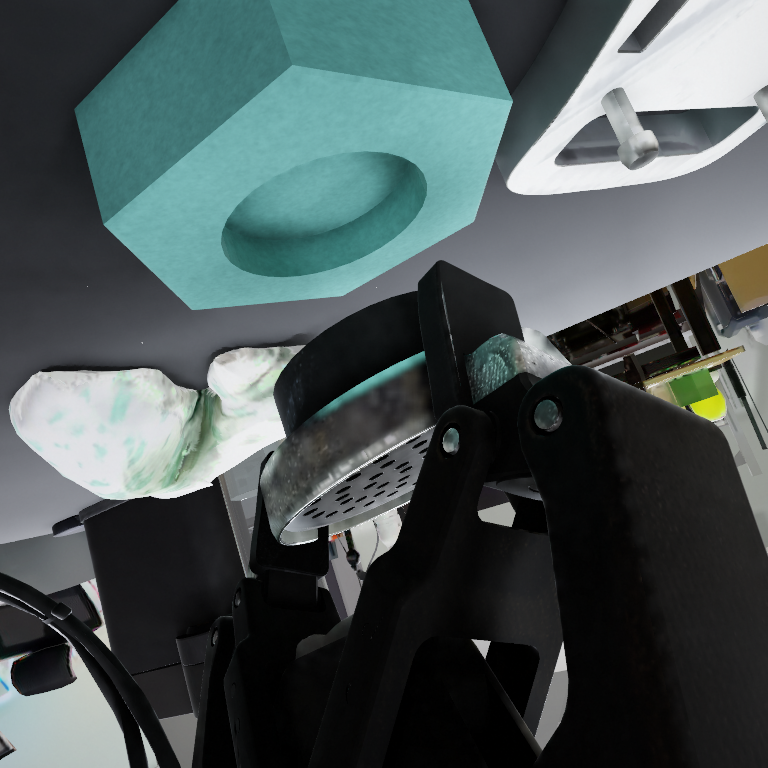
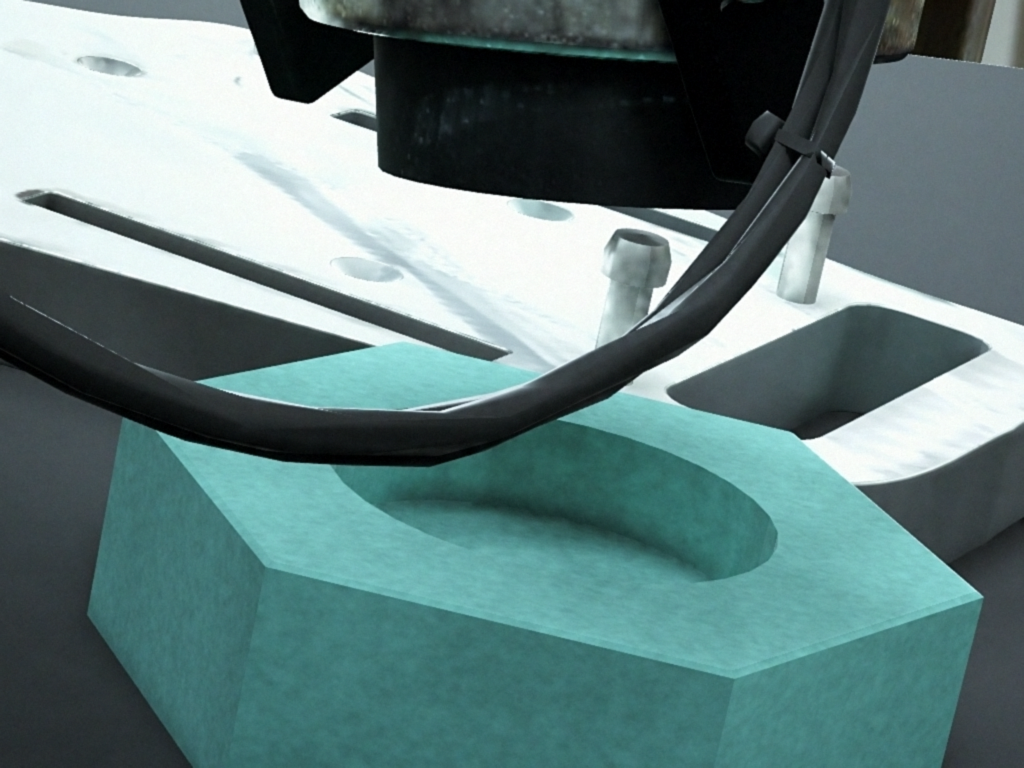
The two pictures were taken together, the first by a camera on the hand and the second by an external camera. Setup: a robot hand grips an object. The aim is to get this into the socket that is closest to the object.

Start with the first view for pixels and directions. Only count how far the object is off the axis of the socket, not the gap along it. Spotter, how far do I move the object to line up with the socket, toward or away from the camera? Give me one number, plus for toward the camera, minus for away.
-3.3 mm
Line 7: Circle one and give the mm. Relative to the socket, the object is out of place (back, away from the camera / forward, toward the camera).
Forward, toward the camera, 3.3 mm
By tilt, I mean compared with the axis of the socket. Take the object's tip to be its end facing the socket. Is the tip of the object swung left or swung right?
It's swung left.
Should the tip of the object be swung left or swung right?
It should be swung right.
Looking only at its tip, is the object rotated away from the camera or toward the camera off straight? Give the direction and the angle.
Away from the camera, 8°
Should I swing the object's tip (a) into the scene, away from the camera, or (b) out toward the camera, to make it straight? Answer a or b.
b
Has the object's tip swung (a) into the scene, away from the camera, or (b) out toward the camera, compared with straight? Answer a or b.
a
